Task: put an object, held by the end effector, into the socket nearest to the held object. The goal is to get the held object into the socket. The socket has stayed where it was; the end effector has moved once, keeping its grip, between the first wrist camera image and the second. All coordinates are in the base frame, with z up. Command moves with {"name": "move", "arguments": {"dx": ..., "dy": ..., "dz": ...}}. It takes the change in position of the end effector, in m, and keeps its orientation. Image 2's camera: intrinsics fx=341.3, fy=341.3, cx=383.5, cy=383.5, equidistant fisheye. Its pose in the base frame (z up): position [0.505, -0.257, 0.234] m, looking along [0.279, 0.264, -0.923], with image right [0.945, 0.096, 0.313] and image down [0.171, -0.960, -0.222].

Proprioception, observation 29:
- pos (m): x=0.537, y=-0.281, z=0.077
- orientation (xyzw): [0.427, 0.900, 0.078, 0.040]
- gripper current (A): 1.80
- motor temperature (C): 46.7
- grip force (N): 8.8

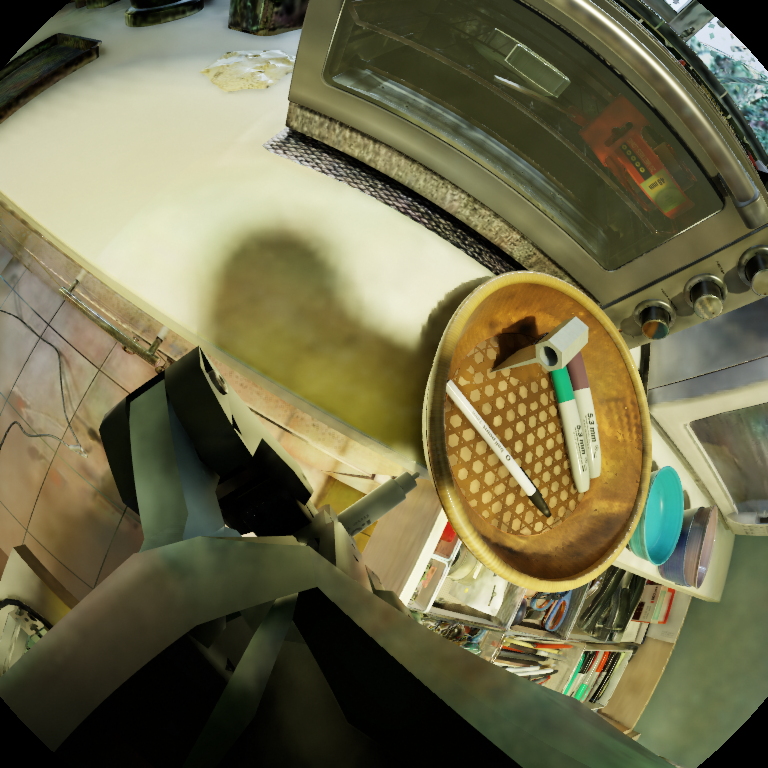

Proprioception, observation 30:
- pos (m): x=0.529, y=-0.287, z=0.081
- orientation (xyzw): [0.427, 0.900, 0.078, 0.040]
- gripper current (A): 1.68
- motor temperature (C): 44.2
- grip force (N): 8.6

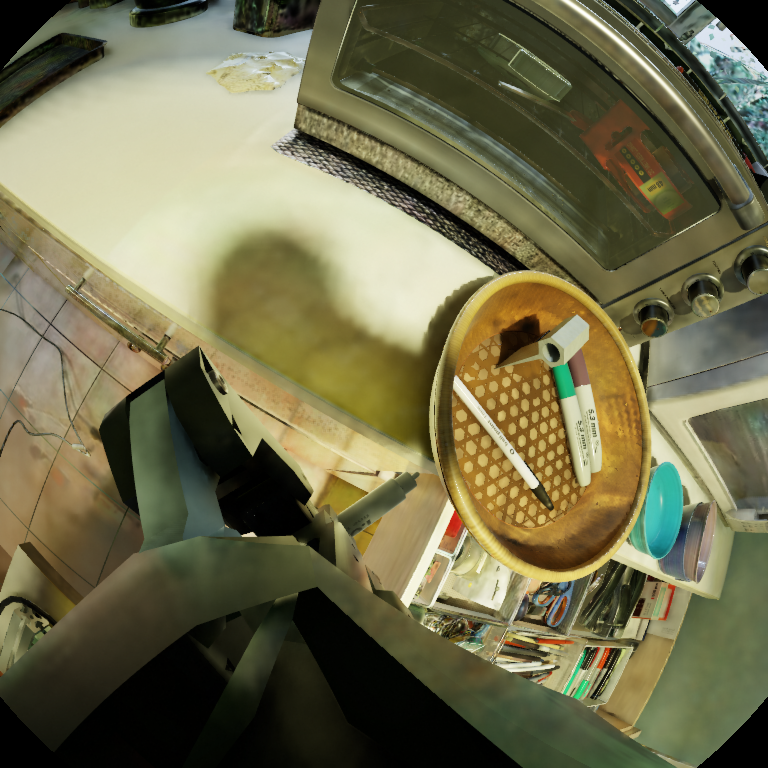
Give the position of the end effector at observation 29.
x=0.537, y=-0.281, z=0.077
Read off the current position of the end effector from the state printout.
x=0.529, y=-0.287, z=0.081
